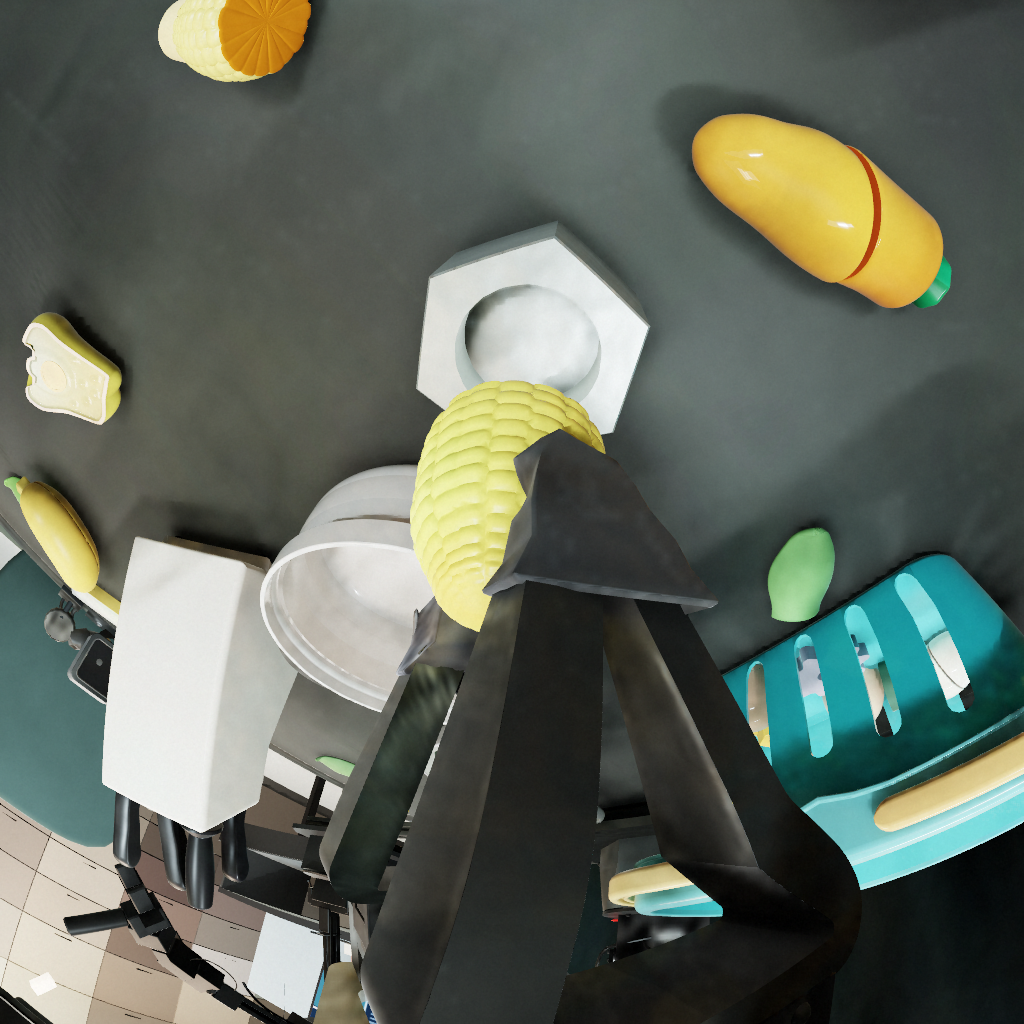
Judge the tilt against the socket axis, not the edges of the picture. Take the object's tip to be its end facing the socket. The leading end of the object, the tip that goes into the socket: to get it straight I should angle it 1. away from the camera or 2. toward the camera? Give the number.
1
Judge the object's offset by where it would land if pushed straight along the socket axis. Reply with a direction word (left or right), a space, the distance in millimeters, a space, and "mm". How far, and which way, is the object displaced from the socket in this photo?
right 2 mm
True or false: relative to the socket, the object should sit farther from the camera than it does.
False
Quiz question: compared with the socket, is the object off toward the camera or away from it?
Away from it
